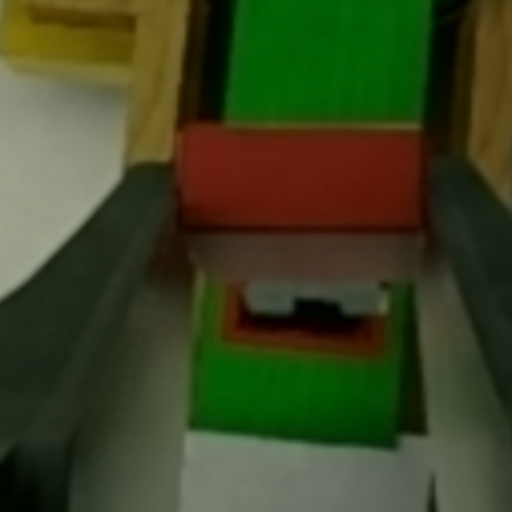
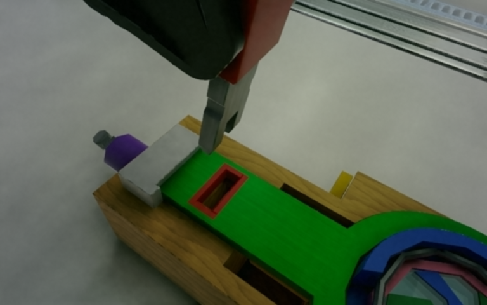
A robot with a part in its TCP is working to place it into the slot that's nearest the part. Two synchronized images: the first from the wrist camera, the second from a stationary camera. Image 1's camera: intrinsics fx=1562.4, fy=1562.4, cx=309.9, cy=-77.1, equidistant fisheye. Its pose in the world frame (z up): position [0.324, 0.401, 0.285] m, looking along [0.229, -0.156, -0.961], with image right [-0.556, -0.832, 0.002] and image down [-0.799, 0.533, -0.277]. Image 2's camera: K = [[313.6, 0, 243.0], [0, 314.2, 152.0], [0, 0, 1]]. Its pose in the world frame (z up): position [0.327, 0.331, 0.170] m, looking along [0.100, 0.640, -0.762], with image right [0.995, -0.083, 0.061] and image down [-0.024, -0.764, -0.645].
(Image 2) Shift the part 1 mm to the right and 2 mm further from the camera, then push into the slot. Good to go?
No. Tilt the part's rear end 9 degrees to the left and 3 degrees further from the camera, pivoting on its lower end. Turn it 5 degrees clockwise, as seen from its rear end. Then make that move, and push it straight in.
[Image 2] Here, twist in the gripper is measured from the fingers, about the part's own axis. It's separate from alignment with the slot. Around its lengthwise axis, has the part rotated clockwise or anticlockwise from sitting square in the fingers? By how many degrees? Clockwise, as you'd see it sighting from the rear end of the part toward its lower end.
1 degree clockwise
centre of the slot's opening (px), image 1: (305, 310)
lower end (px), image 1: (318, 298)
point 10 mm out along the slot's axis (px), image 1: (305, 307)
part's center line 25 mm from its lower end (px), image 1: (311, 249)
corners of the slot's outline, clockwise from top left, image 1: (243, 280), (371, 292), (367, 339), (239, 327)
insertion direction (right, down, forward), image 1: [0.00, 0.28, 0.96]
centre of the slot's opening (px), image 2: (219, 189)
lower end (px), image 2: (218, 140)
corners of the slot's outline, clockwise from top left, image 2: (226, 170), (239, 178), (211, 210), (197, 200)
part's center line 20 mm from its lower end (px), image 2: (230, 91)
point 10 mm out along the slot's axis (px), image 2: (219, 173)
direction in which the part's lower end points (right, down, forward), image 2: [-0.22, 0.59, 0.78]
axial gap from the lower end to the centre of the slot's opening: 29 mm
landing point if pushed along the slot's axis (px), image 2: (218, 192)
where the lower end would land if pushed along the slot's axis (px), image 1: (316, 307)
